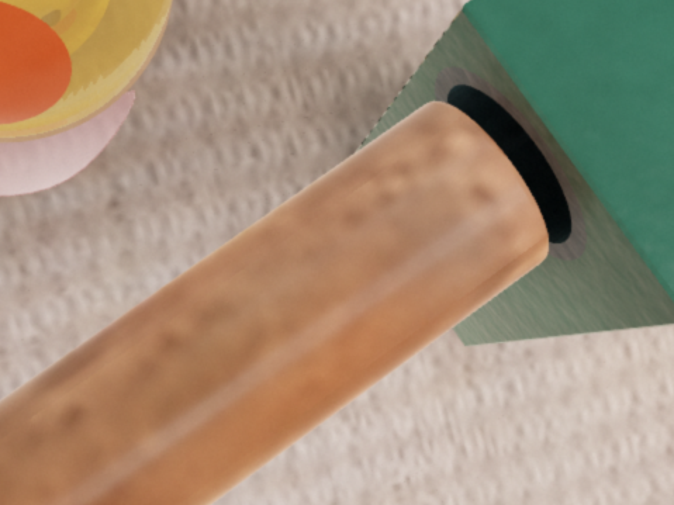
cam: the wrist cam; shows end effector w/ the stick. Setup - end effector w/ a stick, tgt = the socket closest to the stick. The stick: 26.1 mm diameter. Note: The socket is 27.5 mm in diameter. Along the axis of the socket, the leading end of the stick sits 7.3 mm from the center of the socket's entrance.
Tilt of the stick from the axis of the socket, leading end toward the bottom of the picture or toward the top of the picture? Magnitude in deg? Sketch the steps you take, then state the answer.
Leading end at (487, 179)
50 mm back along its center line: (179, 399)
If it were straight, that would be at (178, 397)
The difference has a component of 2.3 px toward the bottom of the picture
At about 7.85 px/mm, that's 2.3 / 7.85 = 0.3 mm
Its back end leans asin(0.3 / 50) = 0° that way
Final answer: 0°
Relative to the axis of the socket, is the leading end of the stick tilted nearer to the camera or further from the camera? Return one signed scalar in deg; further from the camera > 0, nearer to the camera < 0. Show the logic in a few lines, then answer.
If it were straight, the stick would be seen about 71° from end-on
It's seen about 73° from end-on
Its back end leans 73 - 71 = 2° further from the camera, so its leading end points nearer to the camera
Final answer: -2
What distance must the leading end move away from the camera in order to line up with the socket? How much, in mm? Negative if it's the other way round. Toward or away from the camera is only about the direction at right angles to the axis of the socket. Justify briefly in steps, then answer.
Leading end at (487, 179), socket at (506, 165)
Gap along the axis ≈ 7.3 mm
Pushed straight in, it lands at (529, 149)
Its miss has a component of 27.5 px nearer to the camera
Scale that way ≈ 2.55 px/mm
Offset = 27.5 / 2.55 = 10.8 mm
Final answer: 10.8
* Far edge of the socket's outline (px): (482, 182)
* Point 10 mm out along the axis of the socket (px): (452, 203)
